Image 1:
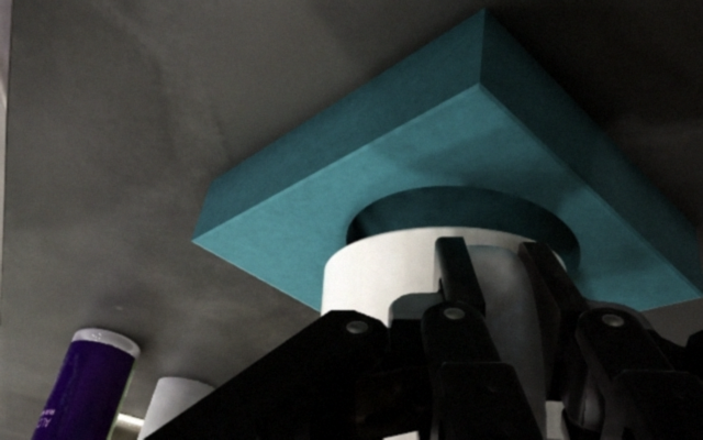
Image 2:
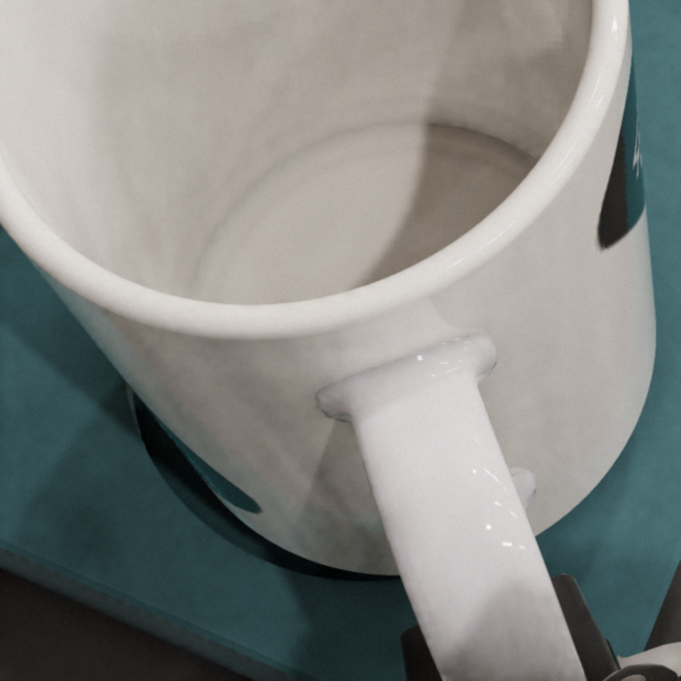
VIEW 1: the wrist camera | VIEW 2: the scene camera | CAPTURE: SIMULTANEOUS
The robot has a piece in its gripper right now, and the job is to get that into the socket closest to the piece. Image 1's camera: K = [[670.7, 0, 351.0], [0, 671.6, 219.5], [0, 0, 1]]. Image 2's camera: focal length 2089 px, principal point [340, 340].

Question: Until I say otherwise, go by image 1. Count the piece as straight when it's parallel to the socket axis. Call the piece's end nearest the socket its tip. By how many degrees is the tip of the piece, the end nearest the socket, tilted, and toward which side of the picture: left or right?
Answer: 6° to the left
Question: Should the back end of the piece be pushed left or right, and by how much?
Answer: Left, 6°
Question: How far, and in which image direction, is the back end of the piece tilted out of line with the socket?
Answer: 6° to the right
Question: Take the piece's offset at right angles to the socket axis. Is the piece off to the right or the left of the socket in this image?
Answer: The left
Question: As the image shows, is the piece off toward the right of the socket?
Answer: No
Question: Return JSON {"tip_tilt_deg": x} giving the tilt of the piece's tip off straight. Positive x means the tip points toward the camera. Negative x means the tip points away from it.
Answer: {"tip_tilt_deg": 9}
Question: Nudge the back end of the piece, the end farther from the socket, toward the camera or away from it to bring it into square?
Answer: Toward the camera
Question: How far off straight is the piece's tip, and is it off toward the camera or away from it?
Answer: 9°, toward the camera
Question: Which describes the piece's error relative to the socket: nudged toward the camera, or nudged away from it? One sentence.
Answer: It's nudged toward the camera.
